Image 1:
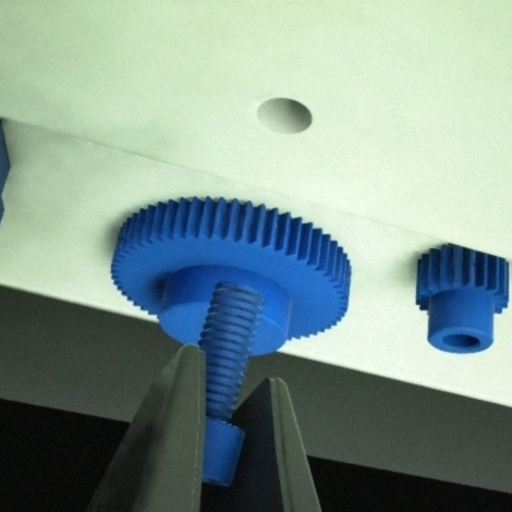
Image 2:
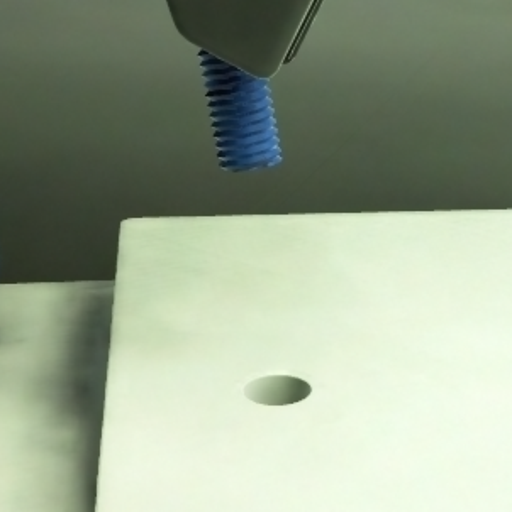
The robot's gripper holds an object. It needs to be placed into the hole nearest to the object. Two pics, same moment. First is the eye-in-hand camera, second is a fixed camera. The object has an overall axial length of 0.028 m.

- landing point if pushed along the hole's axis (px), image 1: (267, 125)
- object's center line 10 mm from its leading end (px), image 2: (236, 86)

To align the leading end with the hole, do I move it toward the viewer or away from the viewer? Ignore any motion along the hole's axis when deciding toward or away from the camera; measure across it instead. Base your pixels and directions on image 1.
toward

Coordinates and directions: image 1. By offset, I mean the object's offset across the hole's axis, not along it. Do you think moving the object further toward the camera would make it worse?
No
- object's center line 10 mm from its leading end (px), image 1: (222, 354)
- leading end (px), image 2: (251, 164)
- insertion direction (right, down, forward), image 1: [0.14, -0.90, 0.40]
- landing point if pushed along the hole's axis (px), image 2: (252, 384)
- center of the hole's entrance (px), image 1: (284, 117)
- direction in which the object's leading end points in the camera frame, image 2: [0.13, 0.95, 0.29]
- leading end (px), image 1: (240, 292)
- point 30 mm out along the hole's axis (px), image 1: (259, 279)

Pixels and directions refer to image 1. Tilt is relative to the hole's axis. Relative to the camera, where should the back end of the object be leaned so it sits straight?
Toward the camera

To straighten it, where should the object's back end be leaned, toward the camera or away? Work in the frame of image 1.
It should be leaned toward the camera.
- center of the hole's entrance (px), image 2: (277, 389)
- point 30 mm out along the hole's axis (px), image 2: (277, 176)
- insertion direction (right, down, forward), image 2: [-0.05, 0.94, 0.33]

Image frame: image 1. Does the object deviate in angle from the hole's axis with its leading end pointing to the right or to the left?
right

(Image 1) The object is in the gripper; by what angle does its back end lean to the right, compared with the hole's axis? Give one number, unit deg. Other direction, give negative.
-7
